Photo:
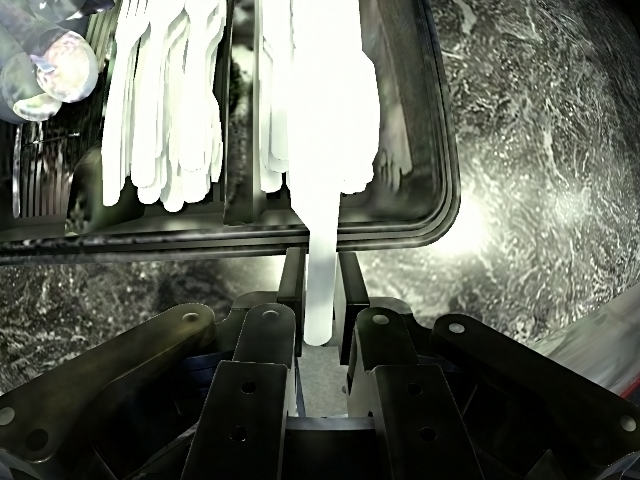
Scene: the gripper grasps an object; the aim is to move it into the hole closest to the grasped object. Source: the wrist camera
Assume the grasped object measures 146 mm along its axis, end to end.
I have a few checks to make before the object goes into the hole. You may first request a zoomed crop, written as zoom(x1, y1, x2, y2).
zoom(270, 250, 400, 380)
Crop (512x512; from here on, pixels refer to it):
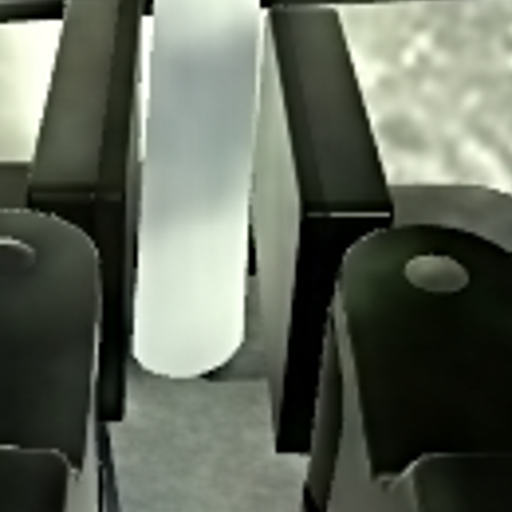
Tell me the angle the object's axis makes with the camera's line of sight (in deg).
33
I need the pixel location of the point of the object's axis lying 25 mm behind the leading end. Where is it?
(189, 245)
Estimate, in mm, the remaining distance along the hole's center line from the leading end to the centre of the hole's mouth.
0.4 mm
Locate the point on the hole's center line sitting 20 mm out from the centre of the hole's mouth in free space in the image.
(269, 255)
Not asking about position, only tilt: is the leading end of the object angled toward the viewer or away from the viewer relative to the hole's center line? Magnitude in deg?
5° away
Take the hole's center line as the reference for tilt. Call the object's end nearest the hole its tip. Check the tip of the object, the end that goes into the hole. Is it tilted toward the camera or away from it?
Away from it
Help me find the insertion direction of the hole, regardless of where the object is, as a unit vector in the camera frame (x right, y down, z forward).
[-0.03, 0.83, 0.56]
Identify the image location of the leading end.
(188, 372)
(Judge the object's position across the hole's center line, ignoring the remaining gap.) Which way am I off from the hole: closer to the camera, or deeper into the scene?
Closer to the camera.
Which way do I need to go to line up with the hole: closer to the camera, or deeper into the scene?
Deeper into the scene.
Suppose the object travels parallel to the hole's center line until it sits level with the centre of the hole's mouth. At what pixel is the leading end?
(188, 374)
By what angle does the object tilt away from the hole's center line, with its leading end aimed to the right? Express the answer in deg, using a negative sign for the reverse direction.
1
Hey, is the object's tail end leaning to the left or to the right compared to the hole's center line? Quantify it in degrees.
1° left
